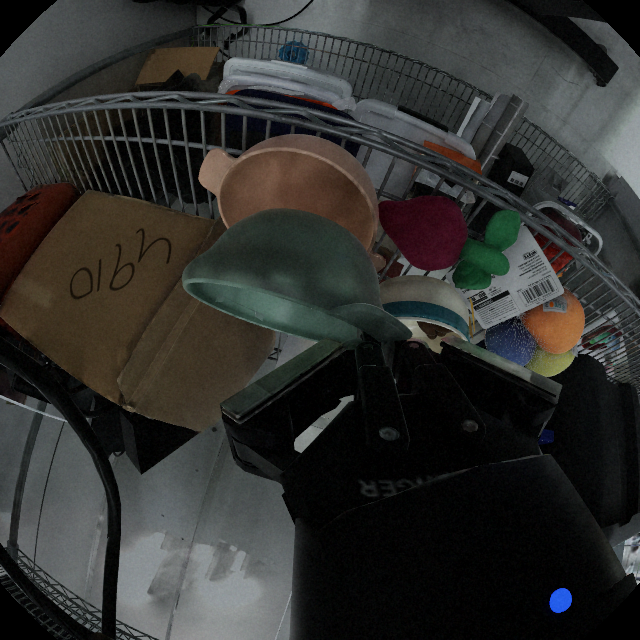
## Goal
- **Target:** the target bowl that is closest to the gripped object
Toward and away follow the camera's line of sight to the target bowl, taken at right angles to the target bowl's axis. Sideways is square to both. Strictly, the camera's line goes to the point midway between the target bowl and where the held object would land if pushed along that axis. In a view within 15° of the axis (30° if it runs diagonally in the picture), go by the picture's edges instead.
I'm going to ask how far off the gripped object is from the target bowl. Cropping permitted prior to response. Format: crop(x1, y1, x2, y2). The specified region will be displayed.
crop(180, 30, 530, 380)
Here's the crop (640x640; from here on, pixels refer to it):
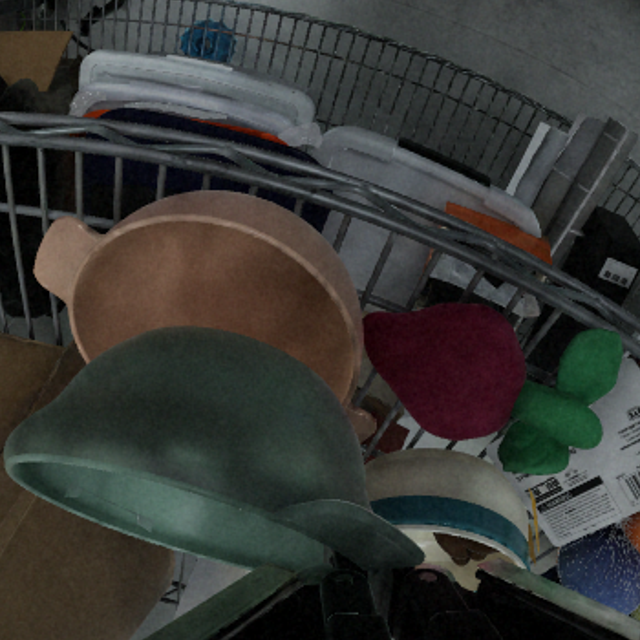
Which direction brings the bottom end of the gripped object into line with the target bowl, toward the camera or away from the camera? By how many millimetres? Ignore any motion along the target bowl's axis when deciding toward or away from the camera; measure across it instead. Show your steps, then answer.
Leading end at [230, 390], target bowl at [205, 352]
Gap along the axis ≈ 26.0 mm
Pushed straight in, it lands at [250, 342]
Its miss has a component of 26.8 px toward the camera
Scale that way ≈ 1.87 px/mm
Offset = 26.8 / 1.87 = 14.3 mm
=> Away, 14.3 mm
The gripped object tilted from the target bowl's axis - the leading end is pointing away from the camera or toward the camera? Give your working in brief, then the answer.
If it were straight, the gripped object would be seen about 48° from end-on
It's seen about 66° from end-on
Its tail end leans 66 - 48 = 18° away from the camera, so its leading end points toward the camera
=> Toward
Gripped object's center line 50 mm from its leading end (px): [185, 529]
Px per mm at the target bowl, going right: 2.6
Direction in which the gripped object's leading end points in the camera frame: [0.27, -0.95, 0.18]
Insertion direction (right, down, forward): [0.25, -0.85, 0.47]
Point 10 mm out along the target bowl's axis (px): [196, 368]
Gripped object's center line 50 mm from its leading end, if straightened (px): [181, 512]
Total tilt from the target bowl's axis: 18 degrees
